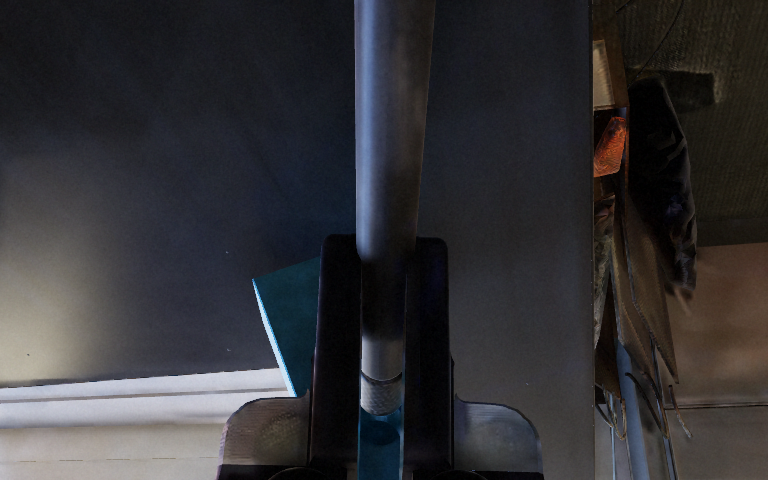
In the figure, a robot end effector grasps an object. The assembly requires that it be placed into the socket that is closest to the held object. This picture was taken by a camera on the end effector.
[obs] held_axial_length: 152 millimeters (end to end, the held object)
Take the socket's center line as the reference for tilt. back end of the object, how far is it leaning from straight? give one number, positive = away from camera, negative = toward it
+8°
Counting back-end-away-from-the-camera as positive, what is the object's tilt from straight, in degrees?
8 degrees
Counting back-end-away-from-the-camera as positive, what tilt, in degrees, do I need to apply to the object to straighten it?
-8 degrees
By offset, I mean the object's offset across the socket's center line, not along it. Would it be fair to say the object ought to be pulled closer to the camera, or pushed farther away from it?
pulled
